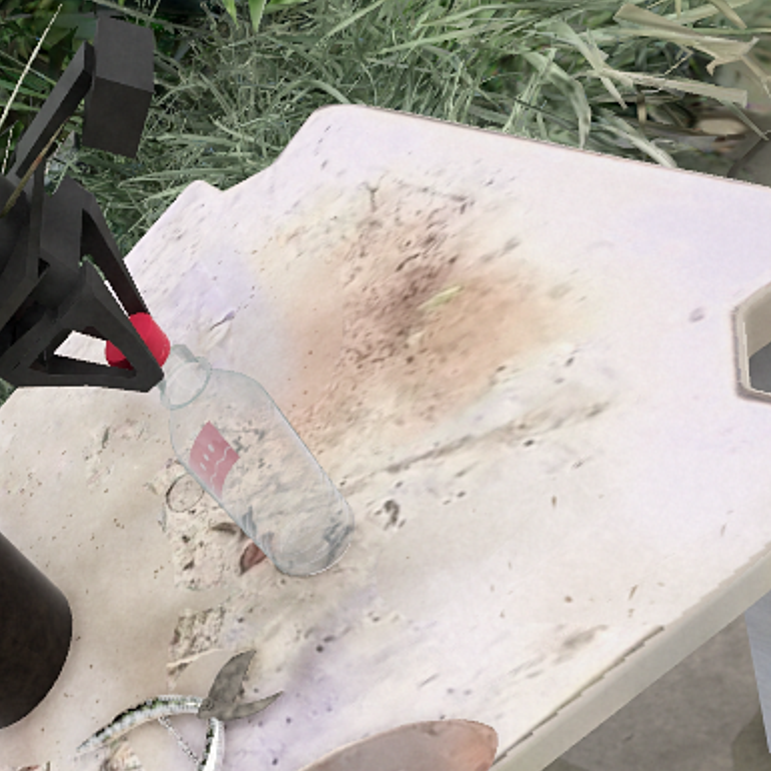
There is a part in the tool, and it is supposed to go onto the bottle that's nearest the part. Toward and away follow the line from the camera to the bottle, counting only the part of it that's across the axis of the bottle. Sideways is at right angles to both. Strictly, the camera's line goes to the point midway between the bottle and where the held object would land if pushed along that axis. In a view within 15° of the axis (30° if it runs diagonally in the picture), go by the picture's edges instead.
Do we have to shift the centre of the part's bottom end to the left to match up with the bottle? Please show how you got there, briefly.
Bottom at [145, 360], bottle at [169, 363]
Gap along the axis ≈ 8.8 mm
Pushed straight on, it lands at [154, 370]
Its miss has a component of 15.3 px to the left
Scale that way ≈ 1.96 px/mm
Offset = 15.3 / 1.96 = 7.8 mm
=> No
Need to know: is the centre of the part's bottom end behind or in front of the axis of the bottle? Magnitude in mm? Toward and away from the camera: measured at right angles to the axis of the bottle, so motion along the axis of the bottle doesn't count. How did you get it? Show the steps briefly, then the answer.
Bottom at [145, 360], bottle at [169, 363]
Gap along the axis ≈ 8.8 mm
Pushed straight on, it lands at [154, 370]
Its miss has a component of 5.4 px away from the viewer
Scale that way ≈ 1.05 px/mm
Offset = 5.4 / 1.05 = 5.1 mm
=> Behind, 5.1 mm
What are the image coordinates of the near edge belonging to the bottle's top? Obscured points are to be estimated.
[178, 374]
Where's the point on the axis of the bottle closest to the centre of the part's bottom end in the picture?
[160, 353]
